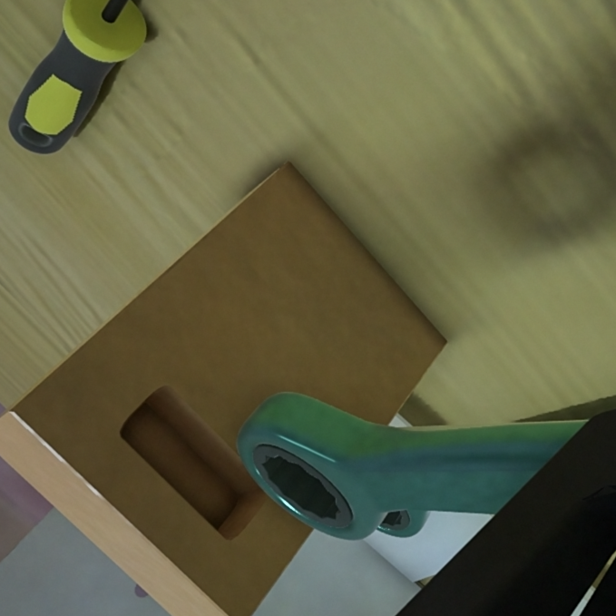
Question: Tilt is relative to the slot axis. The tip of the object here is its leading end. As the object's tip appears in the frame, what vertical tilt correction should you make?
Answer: Tip tilted down
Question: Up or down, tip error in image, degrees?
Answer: Up 9°
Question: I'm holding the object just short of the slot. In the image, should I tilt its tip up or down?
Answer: Down
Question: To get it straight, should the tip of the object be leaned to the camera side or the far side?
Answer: Lean it 2° to the far side.
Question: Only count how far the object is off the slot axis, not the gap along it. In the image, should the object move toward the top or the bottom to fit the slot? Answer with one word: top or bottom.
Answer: top
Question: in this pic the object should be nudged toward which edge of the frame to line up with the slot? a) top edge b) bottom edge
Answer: a
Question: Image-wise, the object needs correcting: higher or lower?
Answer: Higher
